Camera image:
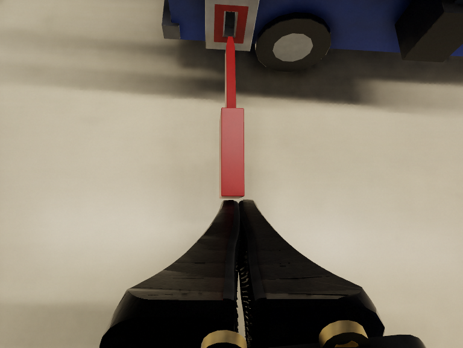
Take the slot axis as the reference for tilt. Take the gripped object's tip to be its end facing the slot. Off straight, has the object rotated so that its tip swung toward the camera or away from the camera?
Toward the camera
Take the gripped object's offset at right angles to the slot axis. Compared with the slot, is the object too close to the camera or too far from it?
Too far
